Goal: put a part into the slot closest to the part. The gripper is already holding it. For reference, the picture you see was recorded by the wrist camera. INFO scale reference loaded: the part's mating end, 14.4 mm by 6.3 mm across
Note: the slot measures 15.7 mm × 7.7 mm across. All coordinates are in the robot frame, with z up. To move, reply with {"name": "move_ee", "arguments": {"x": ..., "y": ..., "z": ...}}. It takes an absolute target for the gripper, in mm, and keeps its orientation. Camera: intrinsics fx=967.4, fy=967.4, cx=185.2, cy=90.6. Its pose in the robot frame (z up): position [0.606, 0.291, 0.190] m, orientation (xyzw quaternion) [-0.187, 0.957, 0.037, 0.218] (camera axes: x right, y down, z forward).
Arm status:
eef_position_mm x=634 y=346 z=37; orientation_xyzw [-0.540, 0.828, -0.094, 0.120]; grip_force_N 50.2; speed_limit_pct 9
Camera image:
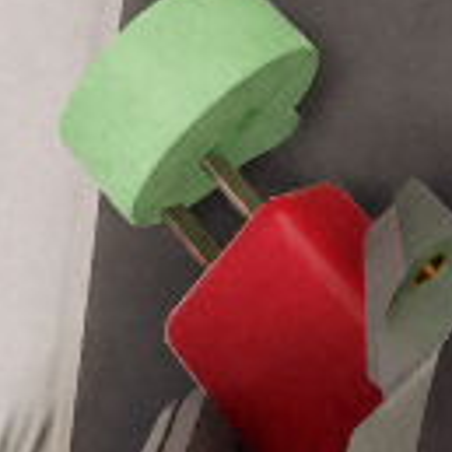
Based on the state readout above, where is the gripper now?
x=634 y=346 z=37

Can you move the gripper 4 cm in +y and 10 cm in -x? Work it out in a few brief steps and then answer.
Now at x=634 y=346 z=37
Move by x=-100 y=40 z=0
x: 634 - 100 = 534
y: 346 + 40 = 386
z: 37 + 0 = 37
Answer: {"name": "move_ee", "arguments": {"x": 534, "y": 386, "z": 37}}
